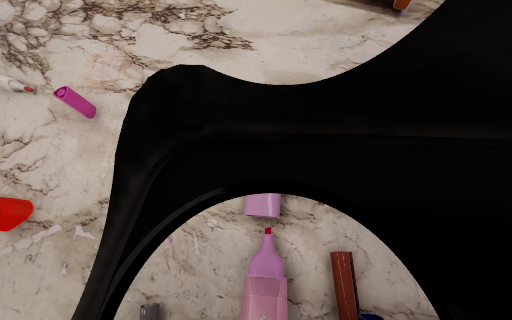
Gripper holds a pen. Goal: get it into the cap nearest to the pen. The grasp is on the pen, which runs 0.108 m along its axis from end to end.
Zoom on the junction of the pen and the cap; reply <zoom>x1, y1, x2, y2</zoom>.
<zoom>230, 180, 330, 280</zoom>
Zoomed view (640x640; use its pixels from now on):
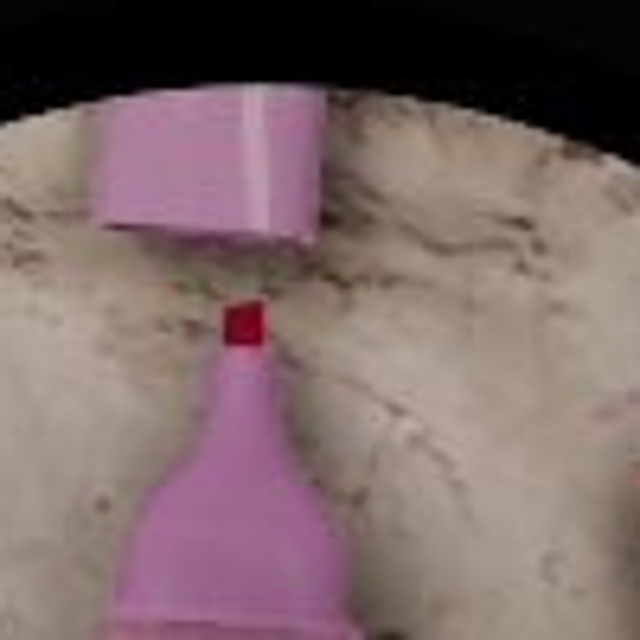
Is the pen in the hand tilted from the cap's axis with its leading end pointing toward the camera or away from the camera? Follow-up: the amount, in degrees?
Away, 17°
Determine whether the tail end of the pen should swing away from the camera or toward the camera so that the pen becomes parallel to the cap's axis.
Away
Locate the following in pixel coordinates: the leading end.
[245, 299]
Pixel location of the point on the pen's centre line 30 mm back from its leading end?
[230, 618]
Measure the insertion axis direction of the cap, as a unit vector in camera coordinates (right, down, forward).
[0.08, -0.96, 0.28]
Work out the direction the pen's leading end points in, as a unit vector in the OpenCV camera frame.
[0.08, -0.83, 0.55]
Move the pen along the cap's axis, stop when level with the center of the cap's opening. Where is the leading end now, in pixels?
[249, 238]
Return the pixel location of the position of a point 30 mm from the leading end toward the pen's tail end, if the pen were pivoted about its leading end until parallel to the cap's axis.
[225, 614]
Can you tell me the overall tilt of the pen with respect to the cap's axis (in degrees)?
17°
